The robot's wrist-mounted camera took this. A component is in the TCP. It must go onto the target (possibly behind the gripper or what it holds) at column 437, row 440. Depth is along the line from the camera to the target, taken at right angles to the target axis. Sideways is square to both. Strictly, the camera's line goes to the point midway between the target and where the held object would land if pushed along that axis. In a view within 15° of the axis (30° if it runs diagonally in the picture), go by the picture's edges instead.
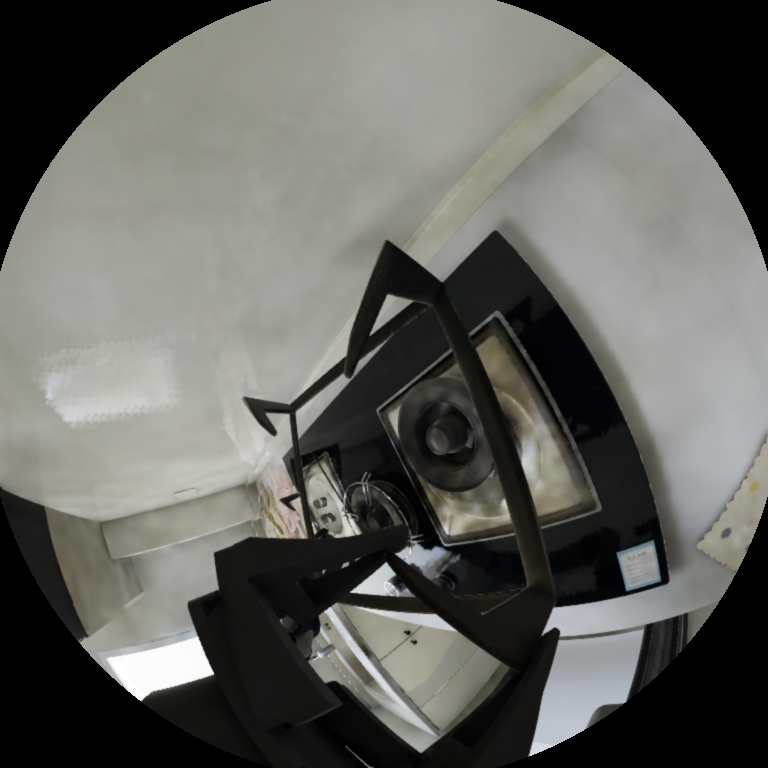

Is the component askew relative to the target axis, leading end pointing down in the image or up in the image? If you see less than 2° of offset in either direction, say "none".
down
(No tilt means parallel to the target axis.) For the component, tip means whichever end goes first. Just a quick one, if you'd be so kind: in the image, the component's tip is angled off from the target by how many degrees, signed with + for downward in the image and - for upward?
+15°
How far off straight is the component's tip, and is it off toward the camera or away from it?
12°, away from the camera
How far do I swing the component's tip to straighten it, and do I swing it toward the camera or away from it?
12°, toward the camera
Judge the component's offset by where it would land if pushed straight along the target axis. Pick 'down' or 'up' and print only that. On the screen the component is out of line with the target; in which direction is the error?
down
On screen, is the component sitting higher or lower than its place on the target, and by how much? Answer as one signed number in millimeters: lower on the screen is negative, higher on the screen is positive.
-3 mm
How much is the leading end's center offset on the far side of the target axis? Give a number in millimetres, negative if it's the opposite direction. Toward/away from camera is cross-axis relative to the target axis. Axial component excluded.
-6
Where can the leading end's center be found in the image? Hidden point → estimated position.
(371, 477)
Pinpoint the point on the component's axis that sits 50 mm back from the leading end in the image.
(316, 480)
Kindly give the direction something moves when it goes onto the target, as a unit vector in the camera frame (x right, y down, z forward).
[0.72, -0.15, 0.68]
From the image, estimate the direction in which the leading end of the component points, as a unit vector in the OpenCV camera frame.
[0.68, 0.18, 0.71]
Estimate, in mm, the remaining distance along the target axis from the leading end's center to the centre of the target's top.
95 mm
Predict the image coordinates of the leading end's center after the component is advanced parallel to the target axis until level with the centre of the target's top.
(442, 441)
